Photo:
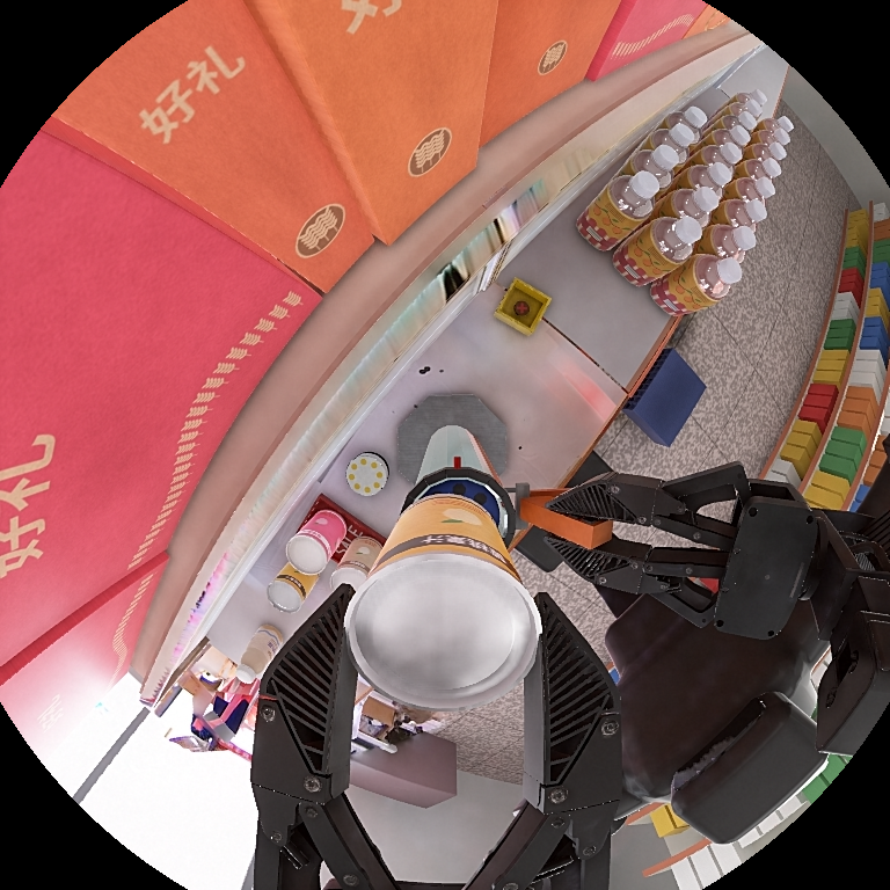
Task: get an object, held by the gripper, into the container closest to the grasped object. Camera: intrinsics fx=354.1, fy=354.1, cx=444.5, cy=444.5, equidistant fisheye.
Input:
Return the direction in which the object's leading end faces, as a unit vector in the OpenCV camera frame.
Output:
[0.01, -0.05, 1.00]

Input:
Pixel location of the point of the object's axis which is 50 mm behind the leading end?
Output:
(444, 586)

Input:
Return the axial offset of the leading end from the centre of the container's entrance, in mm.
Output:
42.1 mm

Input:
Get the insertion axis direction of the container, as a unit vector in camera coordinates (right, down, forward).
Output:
[0.01, -0.17, 0.99]

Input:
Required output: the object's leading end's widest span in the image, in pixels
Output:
111 px

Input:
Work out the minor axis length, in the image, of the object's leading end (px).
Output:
103 px

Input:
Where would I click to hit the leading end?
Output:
(445, 547)

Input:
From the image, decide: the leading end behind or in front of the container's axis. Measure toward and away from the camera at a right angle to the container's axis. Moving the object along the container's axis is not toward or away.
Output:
In front

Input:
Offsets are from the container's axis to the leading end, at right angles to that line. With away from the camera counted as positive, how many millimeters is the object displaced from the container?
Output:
-4.4 mm

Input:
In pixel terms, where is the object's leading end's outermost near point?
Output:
(443, 493)

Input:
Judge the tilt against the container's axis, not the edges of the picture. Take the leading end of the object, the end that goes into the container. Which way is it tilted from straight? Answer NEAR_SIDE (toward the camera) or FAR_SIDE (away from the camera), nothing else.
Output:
FAR_SIDE

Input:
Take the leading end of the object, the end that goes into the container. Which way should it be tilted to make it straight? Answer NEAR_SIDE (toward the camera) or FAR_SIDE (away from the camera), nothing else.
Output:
NEAR_SIDE

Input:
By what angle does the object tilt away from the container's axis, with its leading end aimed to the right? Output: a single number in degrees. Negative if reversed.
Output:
0

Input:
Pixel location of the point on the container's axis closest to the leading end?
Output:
(460, 554)

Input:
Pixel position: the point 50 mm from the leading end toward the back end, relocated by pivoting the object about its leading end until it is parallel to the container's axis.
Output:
(444, 598)

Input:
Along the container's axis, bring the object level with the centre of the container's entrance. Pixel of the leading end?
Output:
(445, 519)

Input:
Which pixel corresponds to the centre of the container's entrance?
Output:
(458, 525)

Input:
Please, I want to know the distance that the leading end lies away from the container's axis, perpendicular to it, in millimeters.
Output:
9.1 mm

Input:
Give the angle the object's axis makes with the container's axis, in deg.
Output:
7°
